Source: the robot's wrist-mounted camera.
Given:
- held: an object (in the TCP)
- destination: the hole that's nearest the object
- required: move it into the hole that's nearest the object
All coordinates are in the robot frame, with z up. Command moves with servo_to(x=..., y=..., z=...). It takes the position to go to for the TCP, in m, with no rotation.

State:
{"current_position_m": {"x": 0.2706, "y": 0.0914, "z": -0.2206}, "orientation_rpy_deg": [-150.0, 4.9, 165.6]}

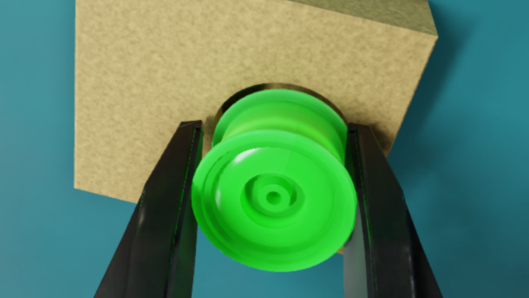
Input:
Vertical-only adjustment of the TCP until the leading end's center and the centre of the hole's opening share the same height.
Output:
servo_to(x=0.2706, y=0.0914, z=-0.2242)

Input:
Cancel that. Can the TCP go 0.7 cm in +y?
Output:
servo_to(x=0.2706, y=0.0984, z=-0.2206)
